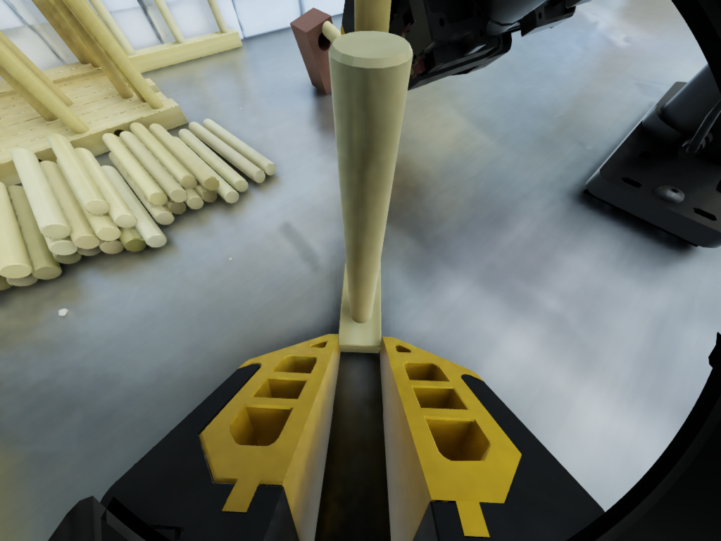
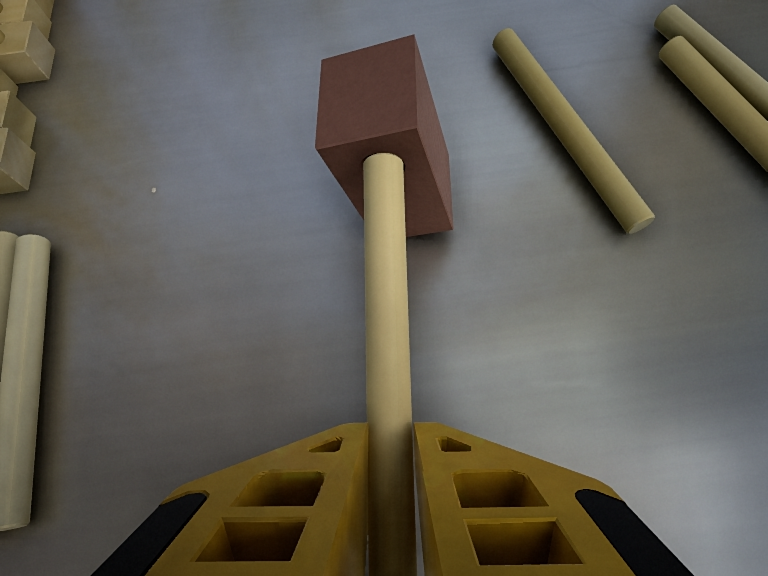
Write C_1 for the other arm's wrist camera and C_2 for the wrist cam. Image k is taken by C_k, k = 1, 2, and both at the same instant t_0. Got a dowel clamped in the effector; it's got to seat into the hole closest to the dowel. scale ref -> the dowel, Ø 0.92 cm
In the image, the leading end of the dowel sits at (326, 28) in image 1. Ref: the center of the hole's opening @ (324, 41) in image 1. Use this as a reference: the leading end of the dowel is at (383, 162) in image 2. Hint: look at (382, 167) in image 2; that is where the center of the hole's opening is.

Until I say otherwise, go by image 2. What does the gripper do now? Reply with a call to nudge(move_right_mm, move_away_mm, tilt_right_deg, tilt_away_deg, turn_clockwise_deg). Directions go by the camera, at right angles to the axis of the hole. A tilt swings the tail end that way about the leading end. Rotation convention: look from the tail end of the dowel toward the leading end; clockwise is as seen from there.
nudge(-0.2, 8.8, -1, -10, 0)
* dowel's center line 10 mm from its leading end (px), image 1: (333, 34)
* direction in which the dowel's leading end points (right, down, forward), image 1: [-0.58, -0.77, 0.26]
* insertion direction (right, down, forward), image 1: [-0.57, -0.71, 0.42]
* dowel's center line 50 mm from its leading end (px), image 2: (388, 383)
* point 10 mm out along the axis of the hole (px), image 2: (382, 201)
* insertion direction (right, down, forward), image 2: [0.00, -0.92, 0.39]
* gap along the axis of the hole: 5.1 mm
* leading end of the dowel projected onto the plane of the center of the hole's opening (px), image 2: (383, 144)
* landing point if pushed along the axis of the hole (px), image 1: (323, 26)
